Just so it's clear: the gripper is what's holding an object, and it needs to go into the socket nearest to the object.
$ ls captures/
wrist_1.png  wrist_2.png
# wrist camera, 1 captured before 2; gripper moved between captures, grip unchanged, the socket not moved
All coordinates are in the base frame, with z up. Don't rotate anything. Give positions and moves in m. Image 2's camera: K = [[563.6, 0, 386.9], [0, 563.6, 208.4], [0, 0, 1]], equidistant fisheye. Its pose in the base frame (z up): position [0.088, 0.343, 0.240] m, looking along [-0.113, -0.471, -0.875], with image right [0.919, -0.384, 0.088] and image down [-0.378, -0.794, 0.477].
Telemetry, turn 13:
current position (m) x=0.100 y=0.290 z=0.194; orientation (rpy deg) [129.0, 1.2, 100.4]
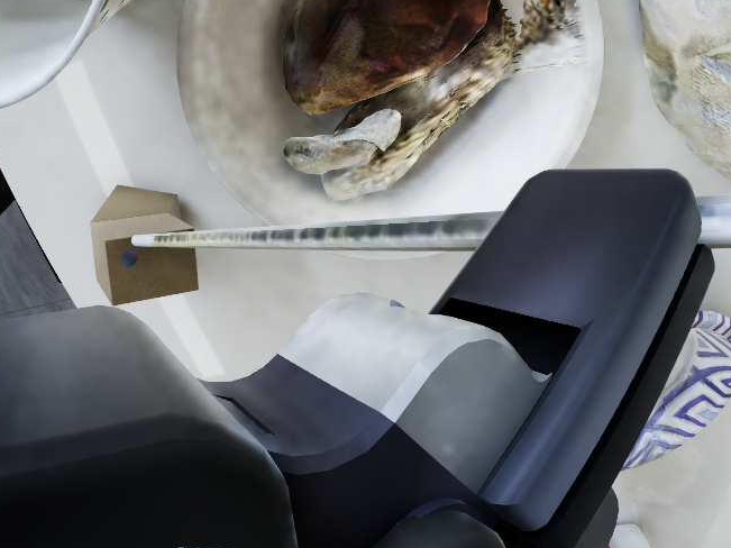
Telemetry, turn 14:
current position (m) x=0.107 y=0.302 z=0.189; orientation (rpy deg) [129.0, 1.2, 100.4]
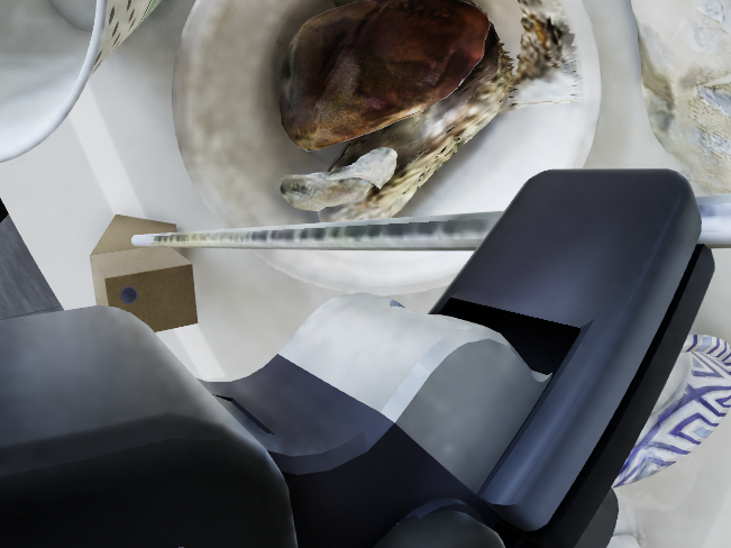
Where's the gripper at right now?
x=0.107 y=0.302 z=0.189

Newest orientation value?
[129.0, 1.2, 100.4]

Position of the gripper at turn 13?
x=0.100 y=0.290 z=0.194
